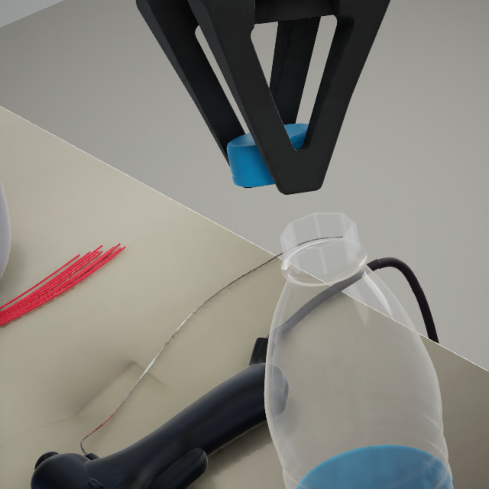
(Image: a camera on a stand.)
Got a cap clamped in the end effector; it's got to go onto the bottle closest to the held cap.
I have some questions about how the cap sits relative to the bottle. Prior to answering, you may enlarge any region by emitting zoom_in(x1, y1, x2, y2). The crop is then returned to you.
zoom_in(140, 90, 370, 320)
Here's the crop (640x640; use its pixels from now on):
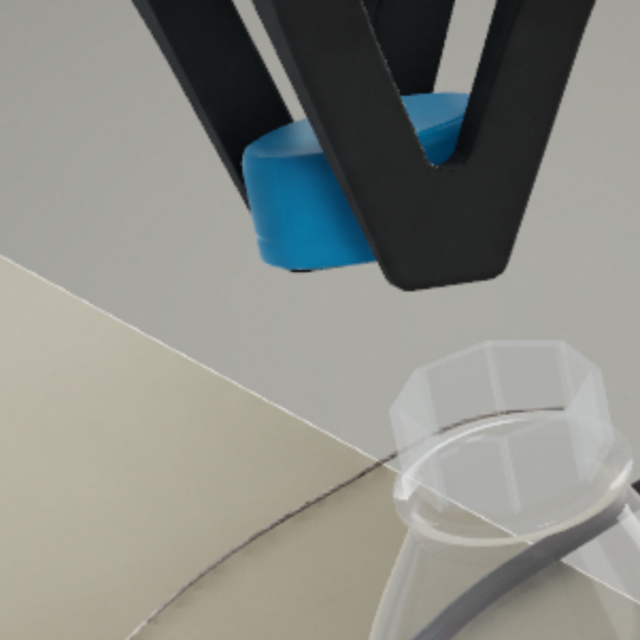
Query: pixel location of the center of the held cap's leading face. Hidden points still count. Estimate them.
(388, 233)
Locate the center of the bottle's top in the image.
(494, 390)
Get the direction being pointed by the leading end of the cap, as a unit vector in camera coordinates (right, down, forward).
[0.21, 0.95, 0.22]
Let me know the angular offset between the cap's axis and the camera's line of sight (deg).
79
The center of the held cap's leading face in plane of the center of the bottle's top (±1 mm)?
No
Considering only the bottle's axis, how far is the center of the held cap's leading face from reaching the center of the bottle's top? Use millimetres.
23.4 mm
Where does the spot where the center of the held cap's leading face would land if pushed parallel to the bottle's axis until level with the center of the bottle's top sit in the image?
(422, 394)
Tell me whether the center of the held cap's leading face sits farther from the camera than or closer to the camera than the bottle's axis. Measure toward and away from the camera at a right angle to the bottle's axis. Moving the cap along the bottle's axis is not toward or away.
Farther
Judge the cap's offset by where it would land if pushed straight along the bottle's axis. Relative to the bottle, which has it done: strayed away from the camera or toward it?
away
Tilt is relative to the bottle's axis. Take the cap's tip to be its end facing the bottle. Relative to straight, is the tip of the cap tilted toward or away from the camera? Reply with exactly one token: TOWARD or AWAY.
TOWARD
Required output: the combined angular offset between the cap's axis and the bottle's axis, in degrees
15
